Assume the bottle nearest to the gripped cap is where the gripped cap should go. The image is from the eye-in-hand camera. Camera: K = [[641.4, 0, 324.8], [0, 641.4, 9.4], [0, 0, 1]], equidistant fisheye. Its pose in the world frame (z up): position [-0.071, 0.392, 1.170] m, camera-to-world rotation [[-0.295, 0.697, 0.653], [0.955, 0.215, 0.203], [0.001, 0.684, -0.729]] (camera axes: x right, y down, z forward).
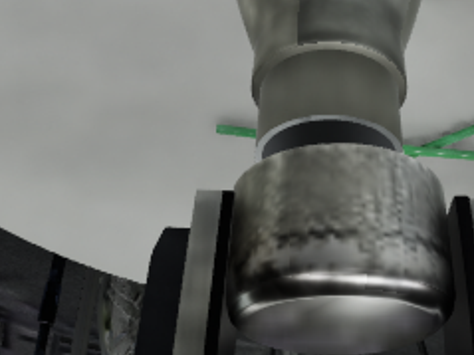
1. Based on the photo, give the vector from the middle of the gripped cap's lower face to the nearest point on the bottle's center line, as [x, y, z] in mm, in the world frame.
[10.8, 1.8, 0.0]

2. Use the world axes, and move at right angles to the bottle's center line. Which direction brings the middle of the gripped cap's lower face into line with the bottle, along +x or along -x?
+x

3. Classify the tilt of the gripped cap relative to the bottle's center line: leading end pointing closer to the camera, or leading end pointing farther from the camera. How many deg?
0°

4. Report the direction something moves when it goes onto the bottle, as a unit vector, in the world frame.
[0.00, 0.00, -1.00]

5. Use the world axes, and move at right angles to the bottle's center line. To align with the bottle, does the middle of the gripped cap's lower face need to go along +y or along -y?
+y

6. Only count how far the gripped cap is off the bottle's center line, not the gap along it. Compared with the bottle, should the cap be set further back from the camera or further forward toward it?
Further back

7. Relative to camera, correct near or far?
Far
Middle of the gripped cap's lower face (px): [338, 197]
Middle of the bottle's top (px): [329, 160]
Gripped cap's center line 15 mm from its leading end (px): [338, 269]
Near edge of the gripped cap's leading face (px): [338, 136]
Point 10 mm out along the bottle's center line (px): [329, 200]
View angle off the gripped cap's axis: 59°
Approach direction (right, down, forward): [0.00, -0.68, 0.73]
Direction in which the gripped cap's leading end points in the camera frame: [0.00, -0.68, 0.73]
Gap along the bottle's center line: 15.5 mm
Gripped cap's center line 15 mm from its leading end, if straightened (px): [339, 269]
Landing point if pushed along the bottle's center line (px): [337, 130]
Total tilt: 1°
